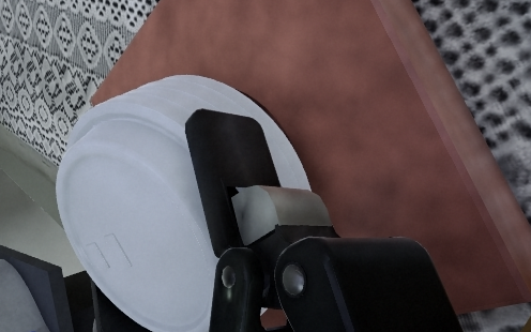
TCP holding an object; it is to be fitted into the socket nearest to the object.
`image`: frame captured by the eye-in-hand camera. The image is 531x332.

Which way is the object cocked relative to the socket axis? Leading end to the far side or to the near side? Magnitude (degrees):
3° to the far side
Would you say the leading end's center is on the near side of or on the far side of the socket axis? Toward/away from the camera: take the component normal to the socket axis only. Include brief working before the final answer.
Leading end at [207, 192], socket at [217, 197]
Gap along the axis ≈ 15.9 mm
Pushed straight in, it lands at [238, 184]
Its miss has a component of 23.2 px to the near side
Scale that way ≈ 1.8 px/mm
Offset = 23.2 / 1.8 = 12.9 mm
So: Near side
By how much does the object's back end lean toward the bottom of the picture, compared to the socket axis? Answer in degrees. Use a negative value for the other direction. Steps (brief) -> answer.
Leading end at [207, 192]
30 mm back along its center line: [150, 235]
If it were straight, that would be at [137, 211]
The difference has a component of 26.3 px toward the bottom of the picture
At about 3.24 px/mm, that's 26.3 / 3.24 = 8.1 mm
Its back end leans asin(8.1 / 30) = 16° that way, so its leading end points toward the top of the picture
So: 16
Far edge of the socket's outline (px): [157, 212]
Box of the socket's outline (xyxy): [152, 85, 308, 298]
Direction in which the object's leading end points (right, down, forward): [0.58, -0.46, 0.67]
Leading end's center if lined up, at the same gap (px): [187, 205]
